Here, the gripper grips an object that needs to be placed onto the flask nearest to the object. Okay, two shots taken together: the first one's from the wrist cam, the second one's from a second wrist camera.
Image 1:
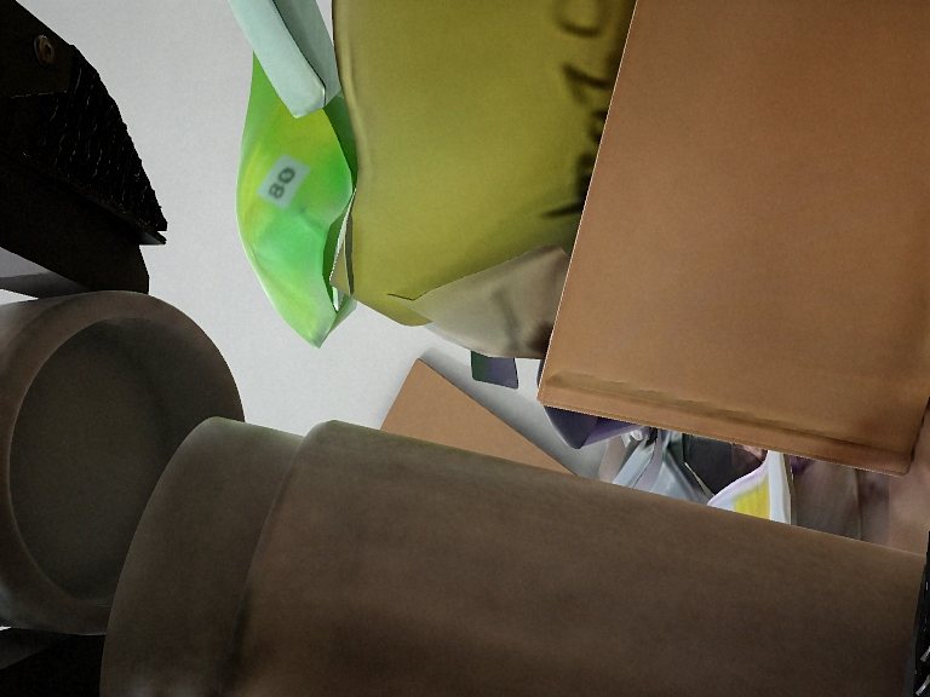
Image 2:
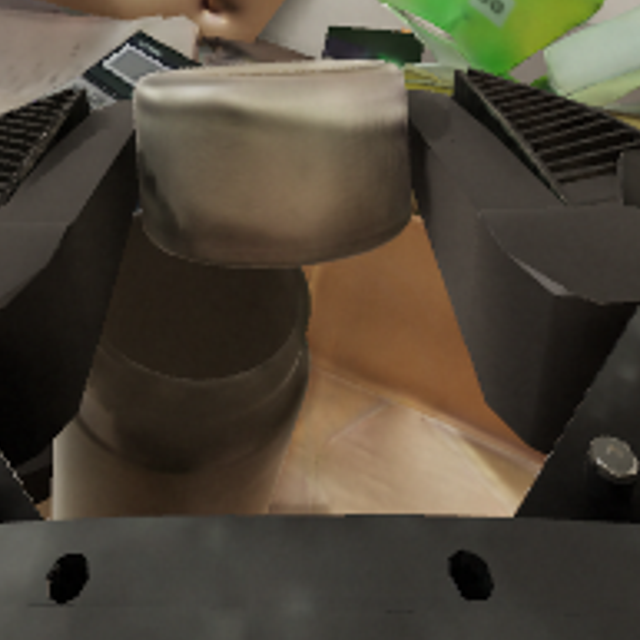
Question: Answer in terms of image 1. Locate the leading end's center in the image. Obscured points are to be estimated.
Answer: [140, 458]

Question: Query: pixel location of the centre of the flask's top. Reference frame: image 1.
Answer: [177, 572]

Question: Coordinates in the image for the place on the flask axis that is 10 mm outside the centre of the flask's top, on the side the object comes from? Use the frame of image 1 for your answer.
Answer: [121, 559]

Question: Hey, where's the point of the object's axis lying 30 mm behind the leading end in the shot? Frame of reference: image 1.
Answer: [28, 458]

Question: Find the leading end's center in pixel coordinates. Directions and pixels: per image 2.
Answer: [276, 218]

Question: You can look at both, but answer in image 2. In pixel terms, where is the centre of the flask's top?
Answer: [196, 284]

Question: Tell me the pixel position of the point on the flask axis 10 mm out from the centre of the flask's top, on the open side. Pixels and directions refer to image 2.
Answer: [201, 252]

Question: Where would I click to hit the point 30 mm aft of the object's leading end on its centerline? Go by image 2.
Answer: [270, 91]

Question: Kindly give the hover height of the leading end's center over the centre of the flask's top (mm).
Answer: 14.7 mm

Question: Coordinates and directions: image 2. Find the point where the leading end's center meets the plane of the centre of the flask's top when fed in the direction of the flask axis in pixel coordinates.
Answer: [266, 264]

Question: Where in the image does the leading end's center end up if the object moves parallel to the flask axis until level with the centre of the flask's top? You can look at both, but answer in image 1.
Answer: [217, 475]

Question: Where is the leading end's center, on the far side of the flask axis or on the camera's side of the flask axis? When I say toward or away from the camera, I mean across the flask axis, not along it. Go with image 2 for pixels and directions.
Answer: far side

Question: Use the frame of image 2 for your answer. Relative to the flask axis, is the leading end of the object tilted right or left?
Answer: right

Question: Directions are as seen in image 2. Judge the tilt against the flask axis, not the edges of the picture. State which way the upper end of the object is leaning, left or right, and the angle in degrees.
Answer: Left, 14 degrees

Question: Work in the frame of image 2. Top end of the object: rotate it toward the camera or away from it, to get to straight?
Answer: Toward

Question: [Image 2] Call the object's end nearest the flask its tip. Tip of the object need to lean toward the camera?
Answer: No

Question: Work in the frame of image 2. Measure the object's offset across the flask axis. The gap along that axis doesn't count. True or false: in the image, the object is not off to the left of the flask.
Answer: True

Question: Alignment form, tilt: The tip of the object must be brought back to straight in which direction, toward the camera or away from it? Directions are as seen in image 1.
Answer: The tip must be brought back 27° away from the camera.
